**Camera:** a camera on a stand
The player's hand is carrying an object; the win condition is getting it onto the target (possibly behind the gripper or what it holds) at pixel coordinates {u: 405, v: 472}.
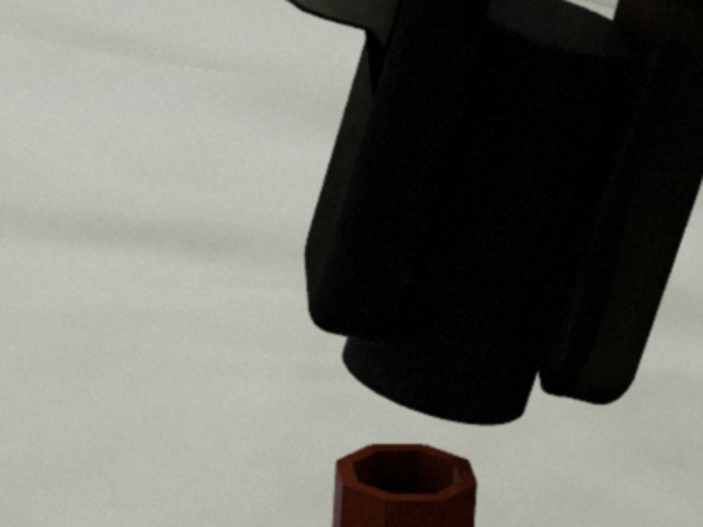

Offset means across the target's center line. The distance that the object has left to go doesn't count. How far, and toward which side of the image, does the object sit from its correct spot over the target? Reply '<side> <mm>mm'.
right 2mm

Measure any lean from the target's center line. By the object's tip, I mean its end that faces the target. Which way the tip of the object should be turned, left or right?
It should be turned to the right.

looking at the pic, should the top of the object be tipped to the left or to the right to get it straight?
left

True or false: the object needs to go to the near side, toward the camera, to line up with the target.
True

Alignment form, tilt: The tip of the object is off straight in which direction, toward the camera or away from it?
The tip is off straight by 4° toward the camera.

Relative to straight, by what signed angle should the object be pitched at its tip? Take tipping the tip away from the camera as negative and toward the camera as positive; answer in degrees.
-4°
